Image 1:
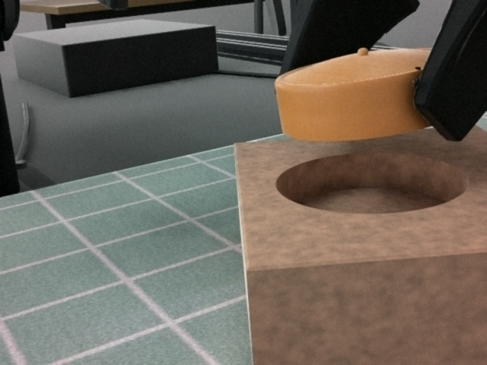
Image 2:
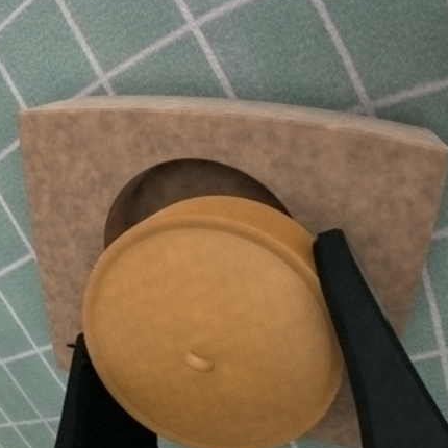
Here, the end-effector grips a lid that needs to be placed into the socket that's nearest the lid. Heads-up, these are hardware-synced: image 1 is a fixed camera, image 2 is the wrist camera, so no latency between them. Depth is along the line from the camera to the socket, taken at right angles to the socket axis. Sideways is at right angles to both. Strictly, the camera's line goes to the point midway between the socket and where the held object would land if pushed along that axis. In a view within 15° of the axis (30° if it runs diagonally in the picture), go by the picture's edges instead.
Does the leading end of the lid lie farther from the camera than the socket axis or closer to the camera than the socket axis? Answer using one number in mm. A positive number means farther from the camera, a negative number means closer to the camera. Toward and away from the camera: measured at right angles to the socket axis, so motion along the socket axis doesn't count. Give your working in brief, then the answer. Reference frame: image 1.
Image 1: leading end at (370, 116), socket at (369, 179)
Image 2: leading end at (223, 316), socket at (198, 265)
Let g be the gap along the axis, d the offset away from image 1's camera, and s the offset to the right in image 1
s ≈ 0.5 mm
In image 1 it looks 21.6 mm out along the axis: 0.95 g + 0.32 d = 21.6
In image 2 it looks 13.0 mm across the axis (right is positive): 0.93 d + 0.36 s = 13.0
Solving: g = 18.1 mm, d = 13.8 mm
=> 13.8
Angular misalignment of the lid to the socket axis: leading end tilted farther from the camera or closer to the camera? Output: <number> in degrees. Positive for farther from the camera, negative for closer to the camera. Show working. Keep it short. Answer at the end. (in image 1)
If it were straight, the lid would be seen about 77° from end-on
It's seen about 78° from end-on
Its tail end leans 78 - 77 = 1° farther from the camera, so its leading end points closer to the camera
=> -1
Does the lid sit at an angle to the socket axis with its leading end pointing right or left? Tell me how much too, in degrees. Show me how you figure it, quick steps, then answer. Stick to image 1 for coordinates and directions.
Leading end at (370, 116)
20 mm back along its center line: (363, 59)
If it were straight, that would be at (370, 58)
The difference has a component of 6.5 px left
At about 3.03 px/mm, that's 6.5 / 3.03 = 2.1 mm
Its tail end leans asin(2.1 / 20) = 6° that way, so its leading end points right
=> Right, 6°
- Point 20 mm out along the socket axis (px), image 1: (369, 121)
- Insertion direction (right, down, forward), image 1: [0.07, 0.95, 0.32]
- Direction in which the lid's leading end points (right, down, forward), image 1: [0.17, 0.95, 0.28]
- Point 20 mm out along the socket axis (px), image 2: (172, 298)
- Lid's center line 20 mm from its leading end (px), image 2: (200, 357)
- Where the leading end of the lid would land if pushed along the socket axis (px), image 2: (242, 284)
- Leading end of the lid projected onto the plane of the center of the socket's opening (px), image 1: (371, 167)
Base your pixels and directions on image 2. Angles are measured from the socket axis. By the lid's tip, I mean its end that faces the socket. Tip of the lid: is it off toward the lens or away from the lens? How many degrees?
Away from the lens, 6°
